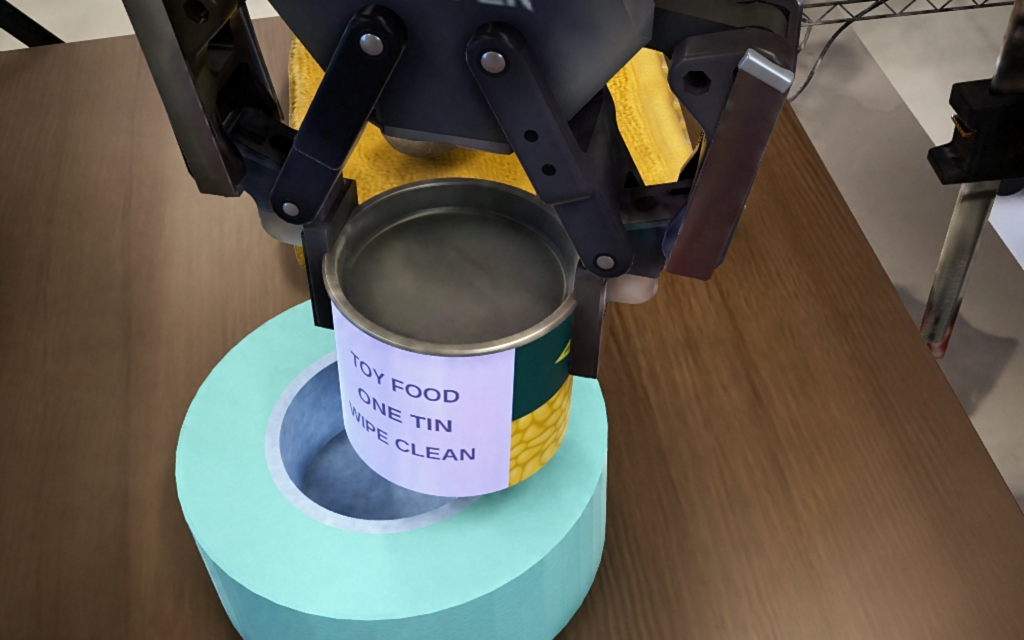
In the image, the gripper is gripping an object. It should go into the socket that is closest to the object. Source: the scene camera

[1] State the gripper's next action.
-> Swing the object's top 5 degrees left, pivoting on its leading end. Shift the object 19 mm left and 14 mm farther from the camera. Then guide it straight in.
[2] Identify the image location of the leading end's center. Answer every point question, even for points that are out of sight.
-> (456, 407)
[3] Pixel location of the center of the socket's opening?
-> (391, 426)
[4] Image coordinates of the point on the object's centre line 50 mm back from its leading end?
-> (456, 275)
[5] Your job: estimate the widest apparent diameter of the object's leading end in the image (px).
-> 225 px
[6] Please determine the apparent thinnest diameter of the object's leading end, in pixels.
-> 169 px
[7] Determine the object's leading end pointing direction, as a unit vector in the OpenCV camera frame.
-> [-0.03, 0.72, 0.70]
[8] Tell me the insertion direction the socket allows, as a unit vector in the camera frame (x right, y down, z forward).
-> [0.05, 0.70, 0.72]
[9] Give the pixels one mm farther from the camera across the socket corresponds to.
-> 2.6
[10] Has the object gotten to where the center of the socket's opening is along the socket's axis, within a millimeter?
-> no
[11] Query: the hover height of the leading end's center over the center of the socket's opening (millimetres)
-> 20 mm
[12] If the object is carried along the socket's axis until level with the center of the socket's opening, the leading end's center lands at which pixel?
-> (462, 450)
